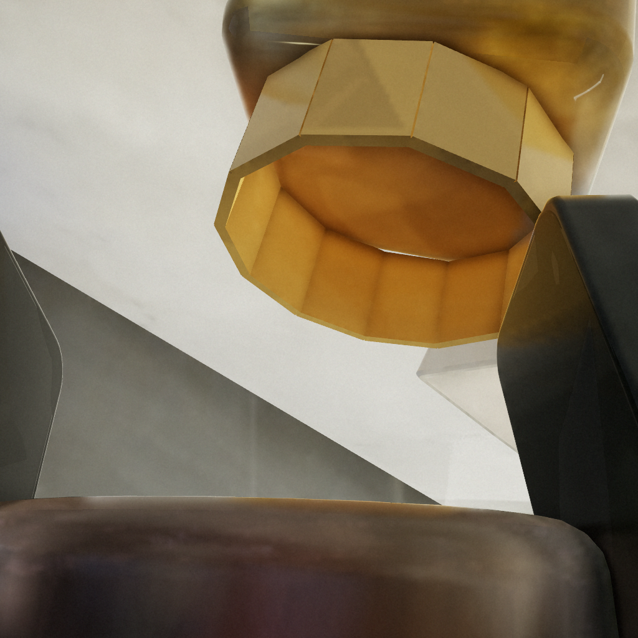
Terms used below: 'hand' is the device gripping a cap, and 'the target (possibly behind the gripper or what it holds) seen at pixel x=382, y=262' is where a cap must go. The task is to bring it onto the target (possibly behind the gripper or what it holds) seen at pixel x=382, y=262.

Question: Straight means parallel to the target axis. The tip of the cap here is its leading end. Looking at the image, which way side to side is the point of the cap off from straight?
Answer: Left
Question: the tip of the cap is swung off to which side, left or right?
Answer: left
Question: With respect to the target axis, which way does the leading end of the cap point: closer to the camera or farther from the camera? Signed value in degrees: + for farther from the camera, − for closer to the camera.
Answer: -7
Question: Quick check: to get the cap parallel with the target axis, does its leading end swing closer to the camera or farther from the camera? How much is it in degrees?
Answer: 7° farther
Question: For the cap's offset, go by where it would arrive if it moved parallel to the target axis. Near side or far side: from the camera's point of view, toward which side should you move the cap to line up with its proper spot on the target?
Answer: Far side
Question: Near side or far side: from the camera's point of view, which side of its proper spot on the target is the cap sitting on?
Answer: Near side
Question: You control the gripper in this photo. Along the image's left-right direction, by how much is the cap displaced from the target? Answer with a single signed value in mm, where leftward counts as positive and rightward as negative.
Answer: +3.7 mm
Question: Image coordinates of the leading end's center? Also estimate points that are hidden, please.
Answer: (276,519)
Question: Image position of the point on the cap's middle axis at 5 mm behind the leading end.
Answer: (273,590)
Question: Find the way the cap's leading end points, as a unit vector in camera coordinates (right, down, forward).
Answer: [0.02, -0.93, 0.36]
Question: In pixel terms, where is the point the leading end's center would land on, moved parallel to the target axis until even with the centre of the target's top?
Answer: (360,205)
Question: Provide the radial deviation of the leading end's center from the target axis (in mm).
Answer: 9.6
